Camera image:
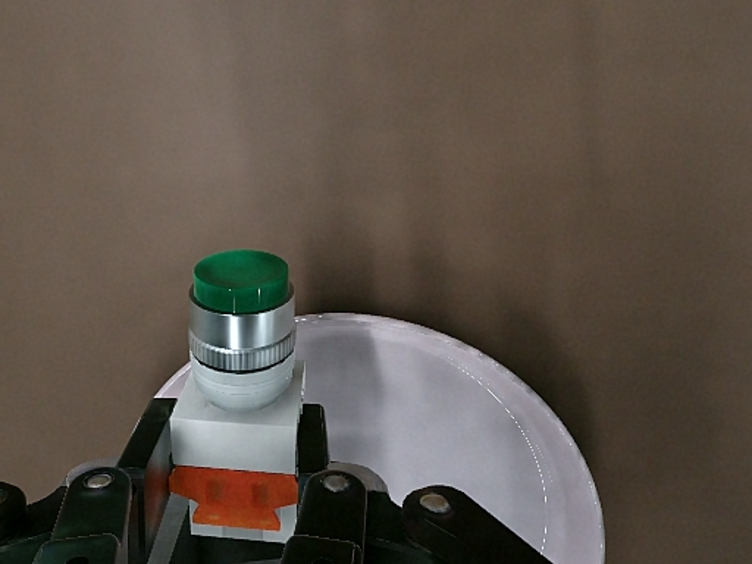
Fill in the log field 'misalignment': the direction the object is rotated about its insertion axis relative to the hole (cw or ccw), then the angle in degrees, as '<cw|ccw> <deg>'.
cw 3
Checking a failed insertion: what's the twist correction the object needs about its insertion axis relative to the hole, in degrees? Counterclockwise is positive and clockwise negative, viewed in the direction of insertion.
3°
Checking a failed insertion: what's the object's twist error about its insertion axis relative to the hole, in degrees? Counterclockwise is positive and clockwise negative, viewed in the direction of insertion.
-3°
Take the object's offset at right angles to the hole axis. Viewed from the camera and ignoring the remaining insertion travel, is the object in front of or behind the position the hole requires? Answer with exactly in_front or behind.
in_front
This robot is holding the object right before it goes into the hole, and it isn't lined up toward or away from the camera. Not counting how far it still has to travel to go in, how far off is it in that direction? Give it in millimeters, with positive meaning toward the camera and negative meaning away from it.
+14.7 mm
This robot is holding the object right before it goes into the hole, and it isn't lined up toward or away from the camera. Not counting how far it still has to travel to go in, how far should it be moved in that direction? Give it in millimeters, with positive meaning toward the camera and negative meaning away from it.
-14.7 mm
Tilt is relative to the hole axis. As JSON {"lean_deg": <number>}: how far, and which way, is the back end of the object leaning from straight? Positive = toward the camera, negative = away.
{"lean_deg": 11}
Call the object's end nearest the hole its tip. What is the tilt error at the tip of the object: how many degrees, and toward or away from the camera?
11° away from the camera
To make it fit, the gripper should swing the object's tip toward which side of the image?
Right
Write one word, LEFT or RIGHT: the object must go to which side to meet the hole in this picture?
LEFT
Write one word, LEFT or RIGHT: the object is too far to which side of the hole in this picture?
RIGHT
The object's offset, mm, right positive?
4.1 mm
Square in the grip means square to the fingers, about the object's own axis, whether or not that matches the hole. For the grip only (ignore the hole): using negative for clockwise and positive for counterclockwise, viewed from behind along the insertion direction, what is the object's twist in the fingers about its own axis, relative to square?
-6°
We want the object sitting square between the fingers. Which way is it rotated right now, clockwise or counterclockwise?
Right now it's rotated clockwise, by 6°.
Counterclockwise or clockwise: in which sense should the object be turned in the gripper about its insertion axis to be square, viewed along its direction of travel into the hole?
Counterclockwise
